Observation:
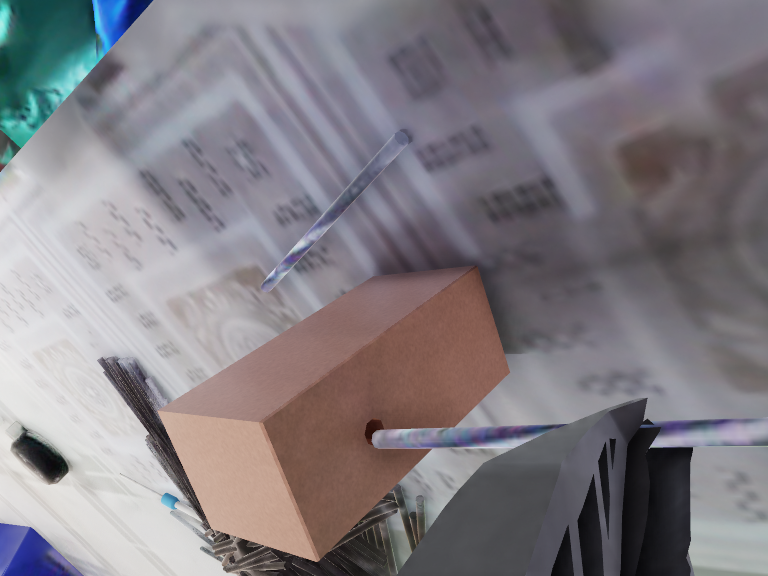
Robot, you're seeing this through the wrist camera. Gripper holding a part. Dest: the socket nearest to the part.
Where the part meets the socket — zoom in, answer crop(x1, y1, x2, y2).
crop(340, 350, 460, 470)
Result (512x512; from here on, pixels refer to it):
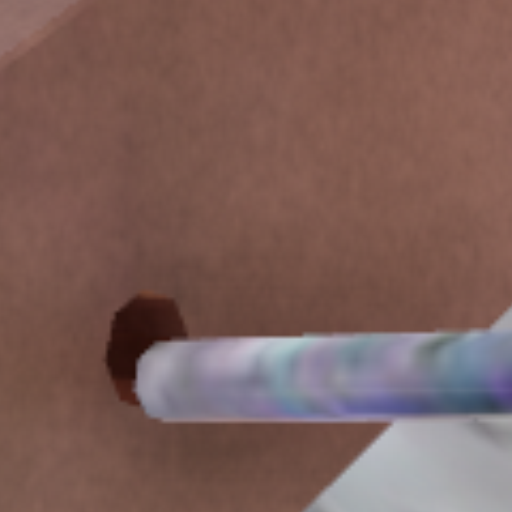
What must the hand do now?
Tilt the part's rear end 5° down in the image, pivoting on its leading end. Move the part 2 mm up in the image. Then slide it straight in.
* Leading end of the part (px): (162, 381)
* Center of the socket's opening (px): (147, 349)
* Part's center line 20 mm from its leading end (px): (416, 376)
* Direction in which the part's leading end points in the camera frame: [-0.71, 0.16, 0.69]
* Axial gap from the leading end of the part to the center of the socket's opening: 2 mm
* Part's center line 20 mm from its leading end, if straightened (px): (422, 412)
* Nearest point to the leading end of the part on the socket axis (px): (167, 351)
